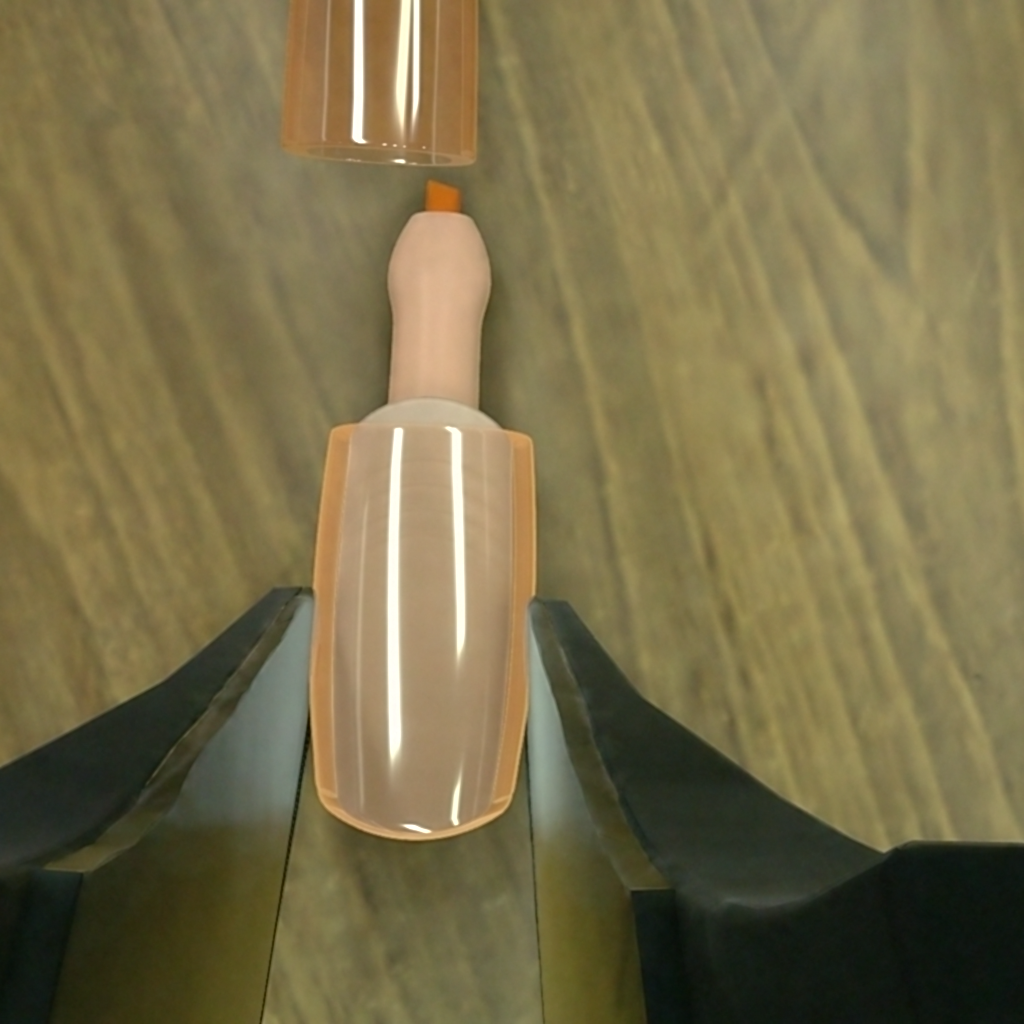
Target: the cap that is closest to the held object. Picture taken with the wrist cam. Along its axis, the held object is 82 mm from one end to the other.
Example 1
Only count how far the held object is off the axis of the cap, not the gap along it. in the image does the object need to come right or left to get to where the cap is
left

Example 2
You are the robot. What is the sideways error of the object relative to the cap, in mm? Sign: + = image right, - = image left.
+8 mm

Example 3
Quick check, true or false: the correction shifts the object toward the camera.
False

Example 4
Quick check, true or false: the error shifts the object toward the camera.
True

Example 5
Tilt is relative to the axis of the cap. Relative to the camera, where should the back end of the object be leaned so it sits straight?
Away from the camera

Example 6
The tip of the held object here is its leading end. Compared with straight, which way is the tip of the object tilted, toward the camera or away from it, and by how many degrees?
Away from the camera, 16°

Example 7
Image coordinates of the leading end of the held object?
(443, 181)

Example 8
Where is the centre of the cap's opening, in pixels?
(378, 155)

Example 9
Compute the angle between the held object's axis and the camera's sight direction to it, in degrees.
66

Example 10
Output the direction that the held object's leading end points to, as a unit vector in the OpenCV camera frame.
[0.03, -0.99, 0.14]

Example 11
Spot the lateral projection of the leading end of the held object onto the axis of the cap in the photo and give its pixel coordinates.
(377, 179)

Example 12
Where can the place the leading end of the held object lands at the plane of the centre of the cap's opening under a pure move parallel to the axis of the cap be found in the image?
(444, 157)
